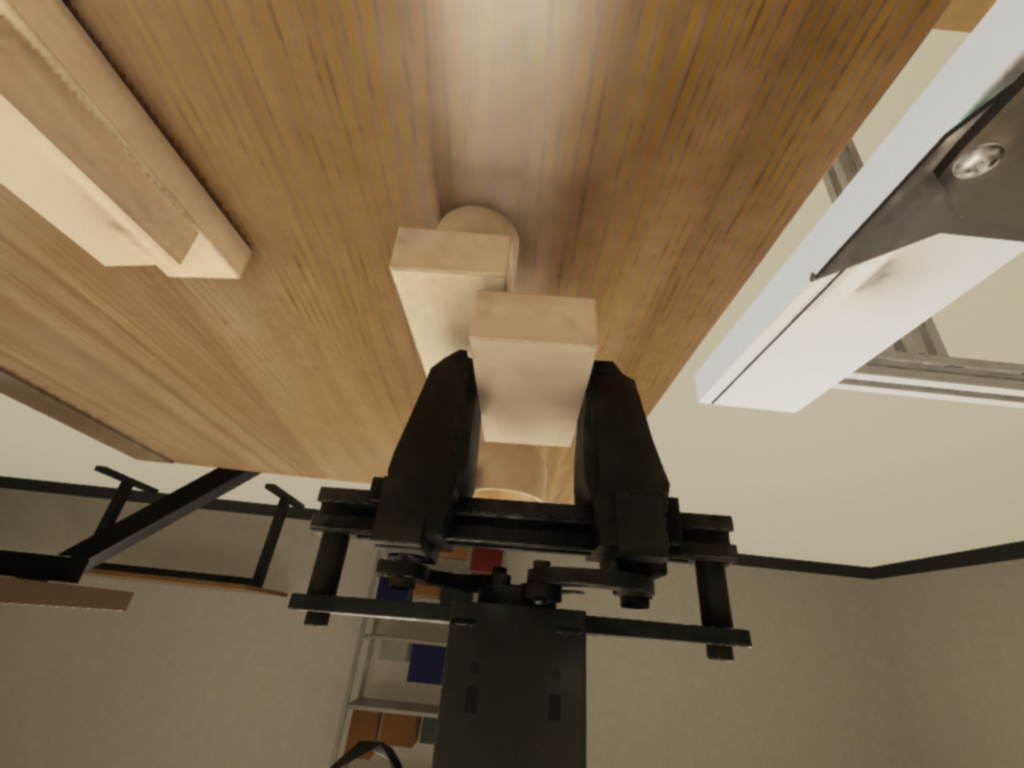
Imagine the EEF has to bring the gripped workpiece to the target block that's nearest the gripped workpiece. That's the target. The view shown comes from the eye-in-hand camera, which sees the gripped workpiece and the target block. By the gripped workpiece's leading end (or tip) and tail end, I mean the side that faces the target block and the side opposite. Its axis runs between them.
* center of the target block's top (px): (460, 341)
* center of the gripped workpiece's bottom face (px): (532, 361)
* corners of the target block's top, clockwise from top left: (384, 266), (509, 273), (513, 392), (428, 386)
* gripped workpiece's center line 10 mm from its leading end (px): (530, 390)
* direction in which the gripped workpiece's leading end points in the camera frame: [0.08, -0.86, 0.50]
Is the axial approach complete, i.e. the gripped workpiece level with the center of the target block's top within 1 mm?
no
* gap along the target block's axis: 4.3 mm
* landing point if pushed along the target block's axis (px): (533, 349)
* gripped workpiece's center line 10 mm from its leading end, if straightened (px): (529, 390)
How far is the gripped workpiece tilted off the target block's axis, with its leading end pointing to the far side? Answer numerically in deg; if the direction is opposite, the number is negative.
1.1
